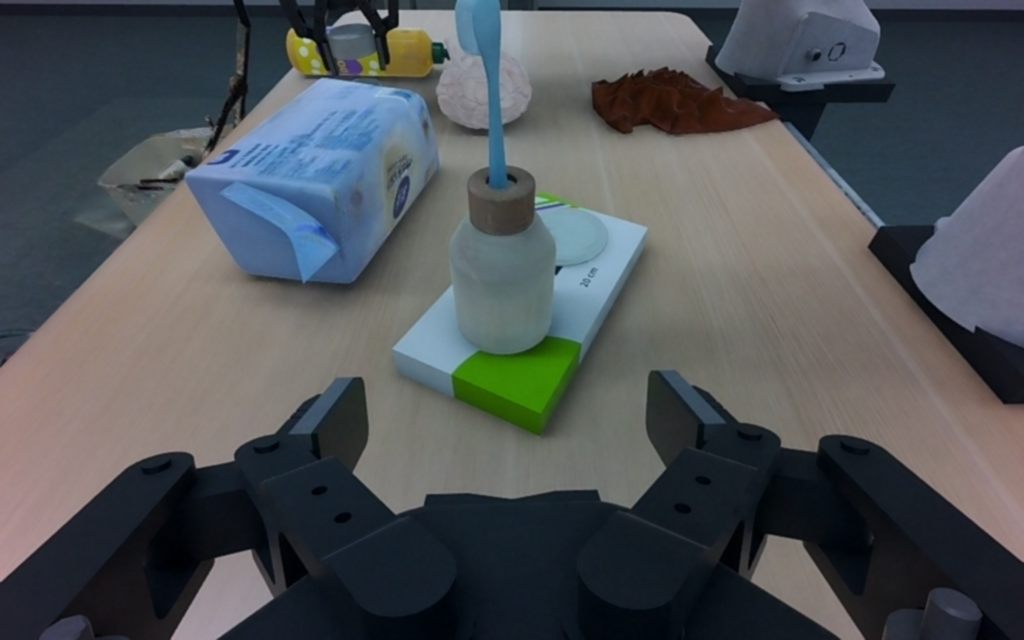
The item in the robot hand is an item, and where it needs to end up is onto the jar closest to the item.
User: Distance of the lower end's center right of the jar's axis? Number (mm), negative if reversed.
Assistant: -1.6

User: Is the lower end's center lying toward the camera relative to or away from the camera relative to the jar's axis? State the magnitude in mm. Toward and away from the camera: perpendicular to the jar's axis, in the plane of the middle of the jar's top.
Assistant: Can't tell exactly from this view: somewhere between 1.0 mm away and 15.0 mm away. I'd look again from closer, or from another side.

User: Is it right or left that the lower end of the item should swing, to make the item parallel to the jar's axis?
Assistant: Left

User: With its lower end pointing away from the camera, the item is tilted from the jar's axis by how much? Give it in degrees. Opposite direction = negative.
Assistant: 1
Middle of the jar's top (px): (363, 84)
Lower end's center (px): (355, 51)
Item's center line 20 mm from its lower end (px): (350, 33)
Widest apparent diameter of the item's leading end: 45 px
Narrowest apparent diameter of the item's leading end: 15 px
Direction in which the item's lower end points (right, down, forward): [0.05, 0.68, 0.74]
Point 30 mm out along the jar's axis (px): (357, 58)
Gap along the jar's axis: 35.8 mm
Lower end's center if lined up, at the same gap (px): (356, 52)
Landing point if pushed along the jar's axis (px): (361, 82)
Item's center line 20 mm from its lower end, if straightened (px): (351, 33)
